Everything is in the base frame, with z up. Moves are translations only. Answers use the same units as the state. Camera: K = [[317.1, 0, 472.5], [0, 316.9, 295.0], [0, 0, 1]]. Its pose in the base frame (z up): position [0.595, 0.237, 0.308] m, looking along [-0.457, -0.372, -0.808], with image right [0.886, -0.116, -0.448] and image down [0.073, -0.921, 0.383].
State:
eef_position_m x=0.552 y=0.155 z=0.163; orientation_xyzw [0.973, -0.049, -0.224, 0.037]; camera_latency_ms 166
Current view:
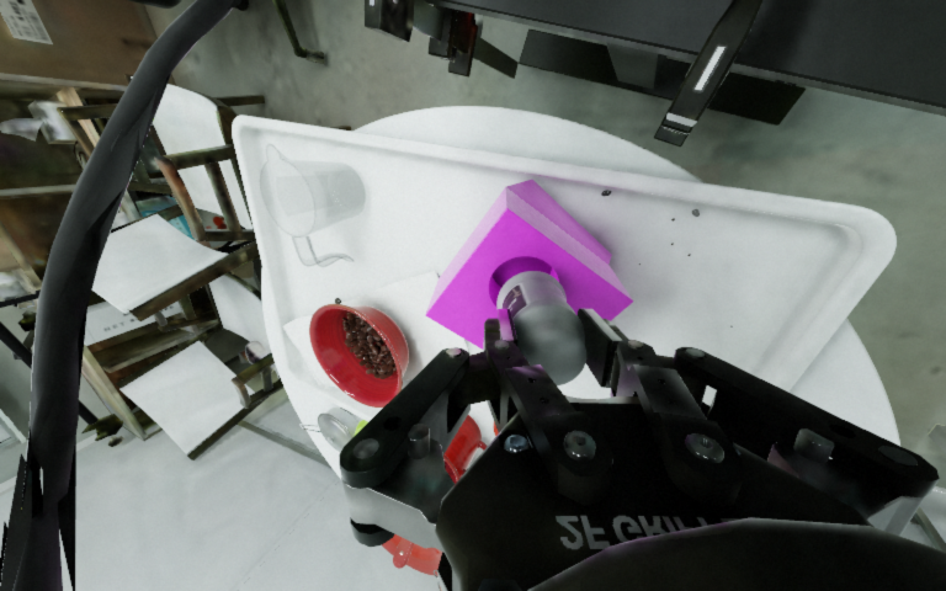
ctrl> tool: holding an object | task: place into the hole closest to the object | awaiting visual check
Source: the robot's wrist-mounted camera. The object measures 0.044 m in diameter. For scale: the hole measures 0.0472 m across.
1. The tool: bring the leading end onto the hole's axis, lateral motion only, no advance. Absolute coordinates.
x=0.549 y=0.159 z=0.165
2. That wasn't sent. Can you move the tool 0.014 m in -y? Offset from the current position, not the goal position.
x=0.000 y=-0.014 z=0.000
